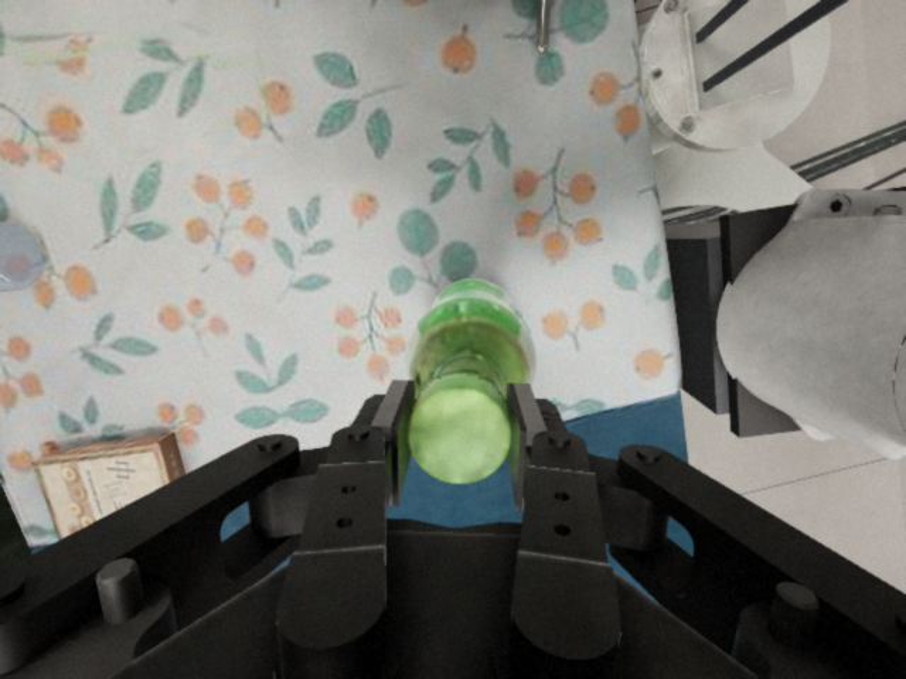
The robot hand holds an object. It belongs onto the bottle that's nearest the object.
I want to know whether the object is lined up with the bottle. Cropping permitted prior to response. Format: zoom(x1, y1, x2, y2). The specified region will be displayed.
zoom(390, 250, 580, 440)
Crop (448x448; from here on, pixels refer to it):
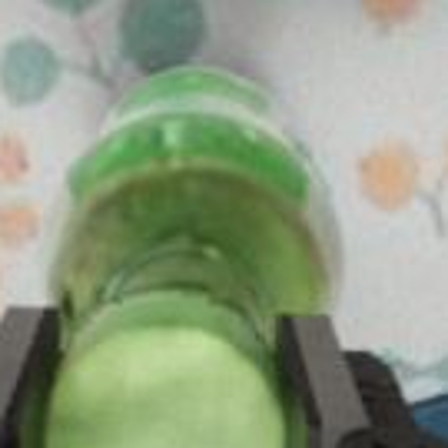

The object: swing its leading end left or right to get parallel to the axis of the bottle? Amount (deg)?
1 deg right

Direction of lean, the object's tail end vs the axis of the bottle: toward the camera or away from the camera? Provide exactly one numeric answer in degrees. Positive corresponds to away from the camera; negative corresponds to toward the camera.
0

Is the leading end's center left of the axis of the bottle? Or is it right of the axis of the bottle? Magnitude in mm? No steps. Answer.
1.8 mm left

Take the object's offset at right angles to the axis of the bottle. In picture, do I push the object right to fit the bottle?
Yes

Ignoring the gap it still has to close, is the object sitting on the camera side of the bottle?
Yes

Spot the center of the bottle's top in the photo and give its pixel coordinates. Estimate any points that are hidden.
(182,361)

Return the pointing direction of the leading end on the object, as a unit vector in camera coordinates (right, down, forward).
[0.04, -0.20, 0.98]

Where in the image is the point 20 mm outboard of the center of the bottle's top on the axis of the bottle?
(178,411)

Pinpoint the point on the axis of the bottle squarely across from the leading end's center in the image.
(178,409)

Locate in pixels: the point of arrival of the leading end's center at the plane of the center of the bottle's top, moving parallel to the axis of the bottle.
(171,347)
